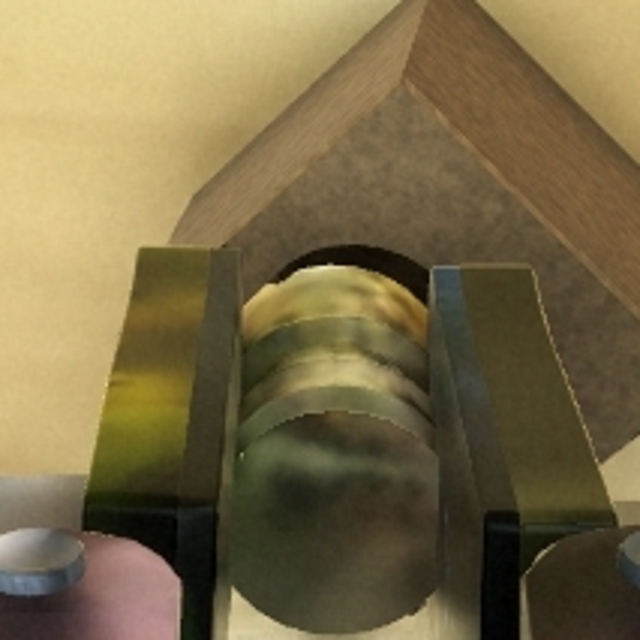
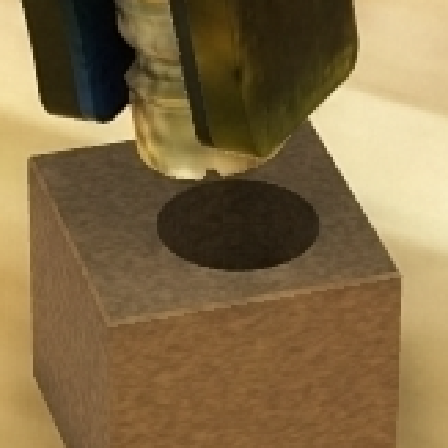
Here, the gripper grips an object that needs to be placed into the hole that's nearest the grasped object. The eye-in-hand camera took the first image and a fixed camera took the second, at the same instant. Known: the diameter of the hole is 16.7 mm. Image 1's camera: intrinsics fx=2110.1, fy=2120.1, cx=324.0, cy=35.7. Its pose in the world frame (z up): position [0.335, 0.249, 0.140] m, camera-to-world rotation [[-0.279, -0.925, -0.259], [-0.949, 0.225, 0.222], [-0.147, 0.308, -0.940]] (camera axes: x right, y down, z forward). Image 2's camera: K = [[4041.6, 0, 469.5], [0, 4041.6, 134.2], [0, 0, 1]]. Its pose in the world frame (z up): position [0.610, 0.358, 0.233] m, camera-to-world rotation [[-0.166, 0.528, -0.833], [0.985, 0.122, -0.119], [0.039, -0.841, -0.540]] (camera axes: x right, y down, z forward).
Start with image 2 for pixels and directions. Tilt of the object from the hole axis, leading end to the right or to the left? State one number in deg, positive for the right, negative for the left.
+9
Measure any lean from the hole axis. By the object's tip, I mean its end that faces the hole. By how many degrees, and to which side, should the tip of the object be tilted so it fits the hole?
9° to the left
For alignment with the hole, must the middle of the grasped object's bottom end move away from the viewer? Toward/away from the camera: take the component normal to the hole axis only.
yes
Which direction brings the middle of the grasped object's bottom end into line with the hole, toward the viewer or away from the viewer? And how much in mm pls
5 mm away
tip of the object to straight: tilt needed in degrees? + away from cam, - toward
+3°
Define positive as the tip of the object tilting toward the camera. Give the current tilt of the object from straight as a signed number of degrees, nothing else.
3
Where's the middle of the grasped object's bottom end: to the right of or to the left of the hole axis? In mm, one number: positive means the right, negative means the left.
-2
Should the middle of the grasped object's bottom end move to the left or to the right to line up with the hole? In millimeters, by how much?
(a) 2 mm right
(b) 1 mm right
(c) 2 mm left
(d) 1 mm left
a
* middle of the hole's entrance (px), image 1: x=359, y=349
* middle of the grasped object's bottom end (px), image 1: x=333, y=363
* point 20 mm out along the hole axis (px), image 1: x=319, y=487
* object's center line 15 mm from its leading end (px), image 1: x=337, y=469
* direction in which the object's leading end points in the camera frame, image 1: [-0.01, -0.28, 0.96]
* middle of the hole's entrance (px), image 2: x=238, y=224
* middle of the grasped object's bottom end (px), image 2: x=216, y=146
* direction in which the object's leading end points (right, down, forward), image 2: [0.12, 0.86, 0.50]
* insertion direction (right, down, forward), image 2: [-0.04, 0.84, 0.54]
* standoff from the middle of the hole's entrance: 12 mm
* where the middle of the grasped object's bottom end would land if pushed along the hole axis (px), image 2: x=215, y=249
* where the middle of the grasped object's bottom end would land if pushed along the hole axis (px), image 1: x=357, y=286
